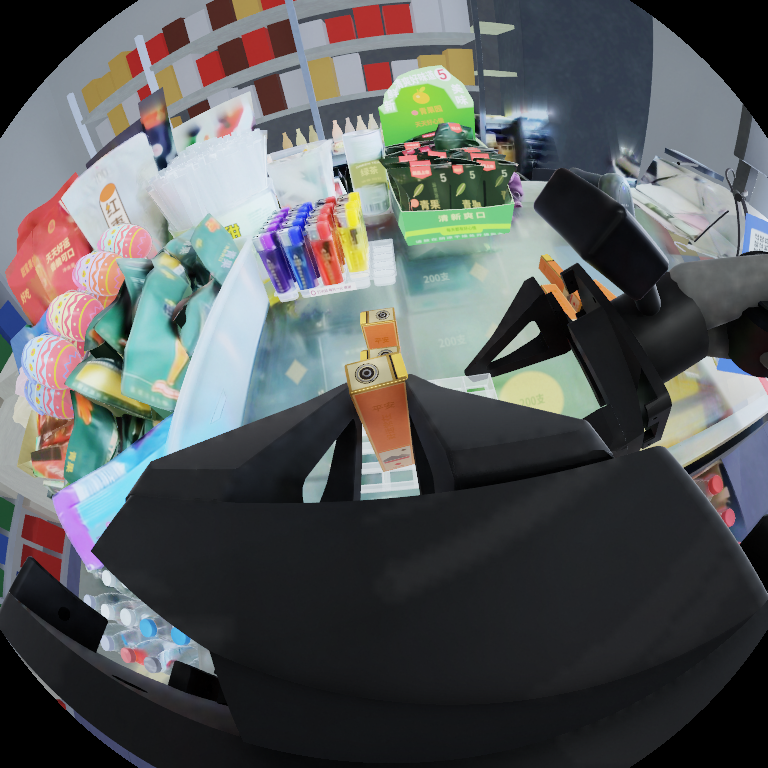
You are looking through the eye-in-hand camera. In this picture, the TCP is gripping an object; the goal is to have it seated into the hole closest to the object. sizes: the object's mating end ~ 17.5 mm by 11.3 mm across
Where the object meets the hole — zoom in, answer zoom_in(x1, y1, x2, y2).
zoom_in(320, 370, 460, 510)
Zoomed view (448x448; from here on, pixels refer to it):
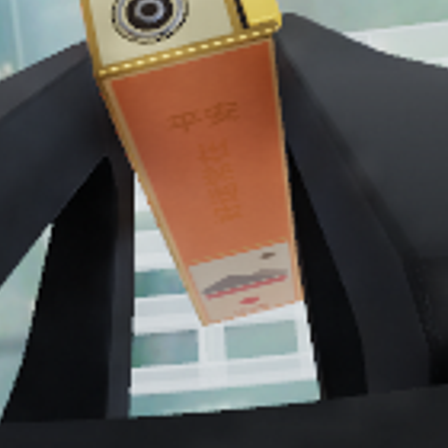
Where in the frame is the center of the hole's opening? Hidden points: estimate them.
(255, 323)
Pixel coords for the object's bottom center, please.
(245, 283)
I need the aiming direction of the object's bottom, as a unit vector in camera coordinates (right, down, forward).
[0.12, 0.53, 0.84]
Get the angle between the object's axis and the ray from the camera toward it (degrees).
19
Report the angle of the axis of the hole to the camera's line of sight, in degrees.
21
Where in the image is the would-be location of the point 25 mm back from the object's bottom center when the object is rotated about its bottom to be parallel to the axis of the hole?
(227, 216)
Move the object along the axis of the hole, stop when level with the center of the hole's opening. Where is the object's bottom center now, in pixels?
(256, 325)
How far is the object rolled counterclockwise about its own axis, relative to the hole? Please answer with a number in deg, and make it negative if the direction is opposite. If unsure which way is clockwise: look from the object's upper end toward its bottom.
9
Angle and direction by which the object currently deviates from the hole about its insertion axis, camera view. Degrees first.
9° counterclockwise
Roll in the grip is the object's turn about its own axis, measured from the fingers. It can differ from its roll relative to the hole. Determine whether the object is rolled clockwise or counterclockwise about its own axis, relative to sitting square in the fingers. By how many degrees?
9° counterclockwise
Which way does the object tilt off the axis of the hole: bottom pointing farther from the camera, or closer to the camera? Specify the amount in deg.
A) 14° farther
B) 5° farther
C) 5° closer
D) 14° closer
B
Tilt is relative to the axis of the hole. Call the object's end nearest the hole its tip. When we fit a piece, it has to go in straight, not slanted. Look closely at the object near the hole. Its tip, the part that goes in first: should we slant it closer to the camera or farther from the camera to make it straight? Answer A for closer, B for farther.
A
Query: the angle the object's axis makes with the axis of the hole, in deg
5
